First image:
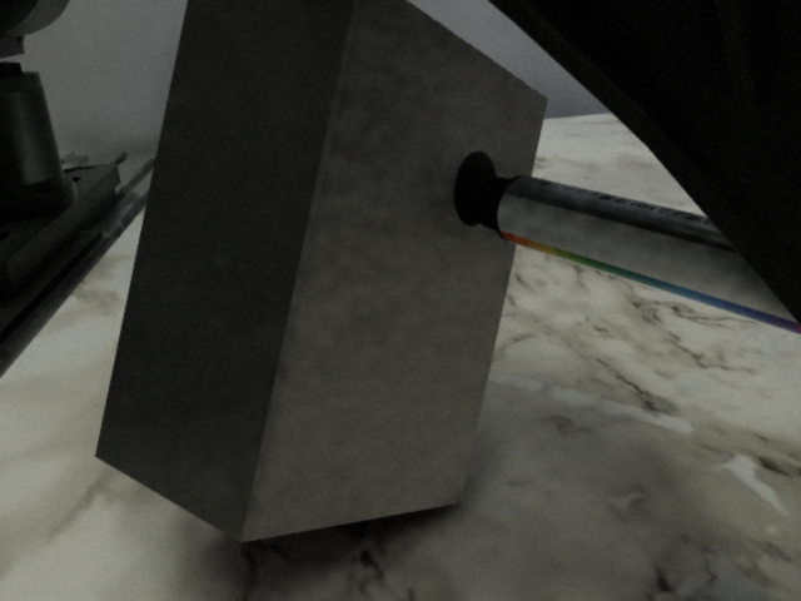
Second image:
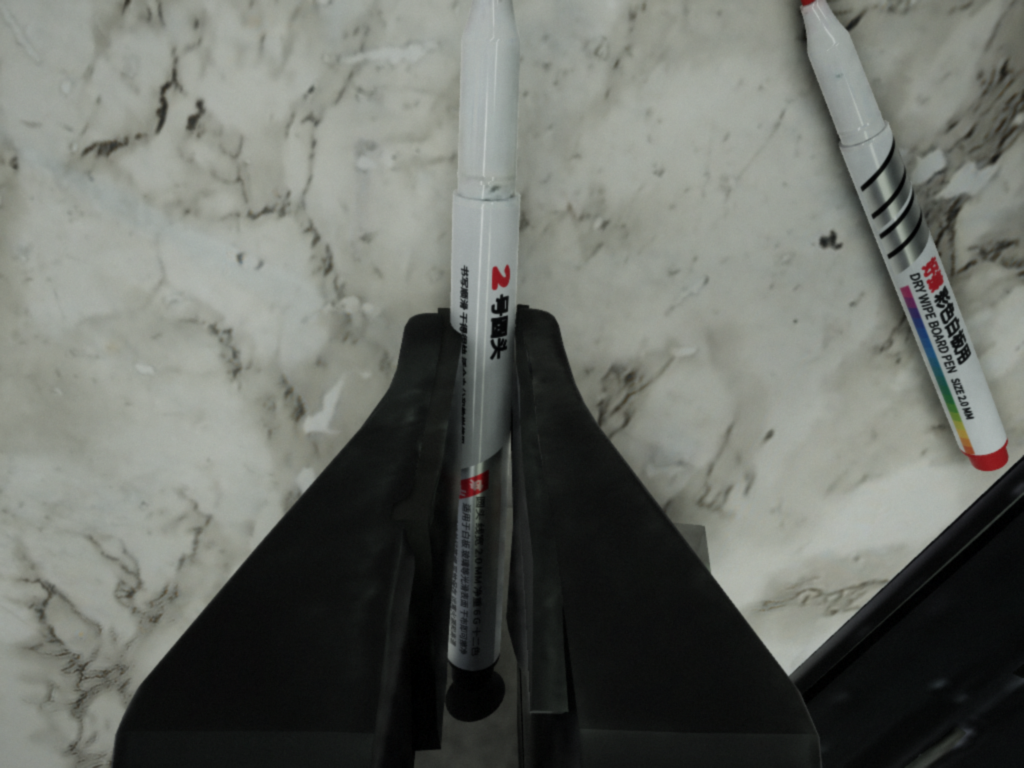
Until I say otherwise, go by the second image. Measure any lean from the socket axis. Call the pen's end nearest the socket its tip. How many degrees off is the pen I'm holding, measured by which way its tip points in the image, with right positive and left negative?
-16°
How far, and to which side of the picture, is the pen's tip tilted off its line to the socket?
16° to the left
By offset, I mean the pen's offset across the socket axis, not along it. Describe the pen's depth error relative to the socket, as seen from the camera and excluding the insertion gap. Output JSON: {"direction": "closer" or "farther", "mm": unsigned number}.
{"direction": "farther", "mm": 2}
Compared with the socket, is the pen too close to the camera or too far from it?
Too far
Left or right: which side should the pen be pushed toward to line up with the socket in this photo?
left
